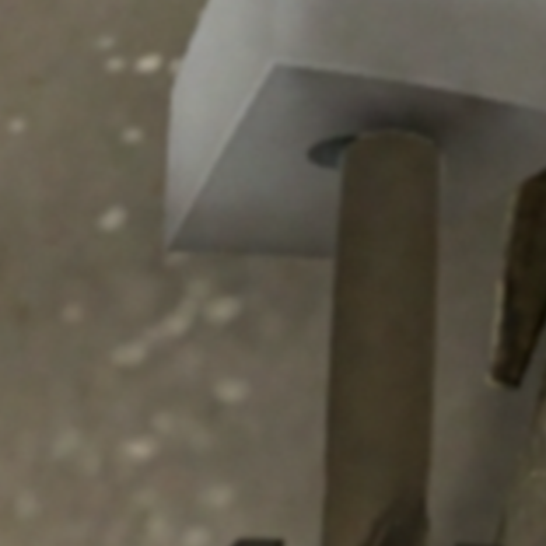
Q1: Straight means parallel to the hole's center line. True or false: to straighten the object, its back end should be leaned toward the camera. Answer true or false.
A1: false
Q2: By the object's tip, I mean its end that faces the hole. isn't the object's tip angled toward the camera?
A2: no
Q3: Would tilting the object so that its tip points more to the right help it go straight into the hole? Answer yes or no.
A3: no
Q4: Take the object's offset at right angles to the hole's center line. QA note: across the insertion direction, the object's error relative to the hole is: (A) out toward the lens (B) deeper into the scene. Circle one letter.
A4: A
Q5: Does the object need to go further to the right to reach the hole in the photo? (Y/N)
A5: N
